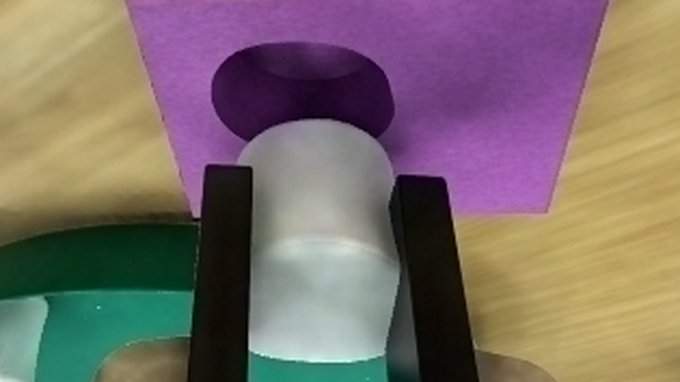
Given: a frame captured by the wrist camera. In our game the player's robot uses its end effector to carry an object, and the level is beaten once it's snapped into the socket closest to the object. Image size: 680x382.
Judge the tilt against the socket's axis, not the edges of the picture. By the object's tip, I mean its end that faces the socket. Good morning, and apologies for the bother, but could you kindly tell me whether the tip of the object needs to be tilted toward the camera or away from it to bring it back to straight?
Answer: Toward
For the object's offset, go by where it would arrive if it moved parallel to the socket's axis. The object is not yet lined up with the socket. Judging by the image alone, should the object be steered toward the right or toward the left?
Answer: Toward the left
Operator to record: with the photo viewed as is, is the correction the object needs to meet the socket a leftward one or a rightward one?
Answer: Leftward
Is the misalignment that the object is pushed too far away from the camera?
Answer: Yes
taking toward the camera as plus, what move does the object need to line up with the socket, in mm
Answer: +15.6 mm
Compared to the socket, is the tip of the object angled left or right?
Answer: Left.
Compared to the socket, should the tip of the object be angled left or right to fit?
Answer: Right.
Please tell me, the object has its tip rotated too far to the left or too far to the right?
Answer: Too far to the left.
